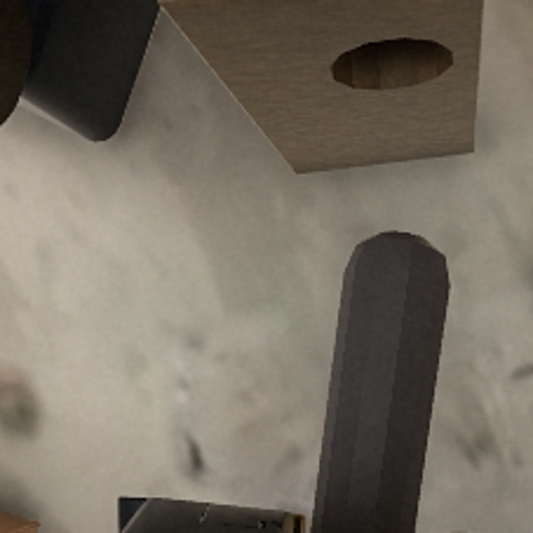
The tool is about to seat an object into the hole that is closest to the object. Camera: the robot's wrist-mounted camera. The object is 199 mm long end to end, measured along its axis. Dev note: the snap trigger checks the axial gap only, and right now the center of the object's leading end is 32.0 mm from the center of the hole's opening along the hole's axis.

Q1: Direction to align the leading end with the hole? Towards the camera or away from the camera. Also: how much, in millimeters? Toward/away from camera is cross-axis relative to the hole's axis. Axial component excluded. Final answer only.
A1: 4.4 mm towards

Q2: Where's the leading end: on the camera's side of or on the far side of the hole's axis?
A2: Far side

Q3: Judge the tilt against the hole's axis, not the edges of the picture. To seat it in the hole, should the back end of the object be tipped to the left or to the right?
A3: right

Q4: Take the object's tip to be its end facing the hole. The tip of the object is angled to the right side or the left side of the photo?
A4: It is angled to the right side.

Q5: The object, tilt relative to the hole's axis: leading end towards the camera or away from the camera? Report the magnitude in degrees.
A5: 8° away

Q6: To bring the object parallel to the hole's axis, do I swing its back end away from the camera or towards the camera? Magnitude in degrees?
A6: 8° away
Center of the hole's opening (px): (391, 66)
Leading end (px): (402, 239)
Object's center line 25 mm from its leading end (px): (388, 356)
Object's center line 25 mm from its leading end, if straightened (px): (413, 357)
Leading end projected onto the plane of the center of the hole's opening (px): (388, 75)
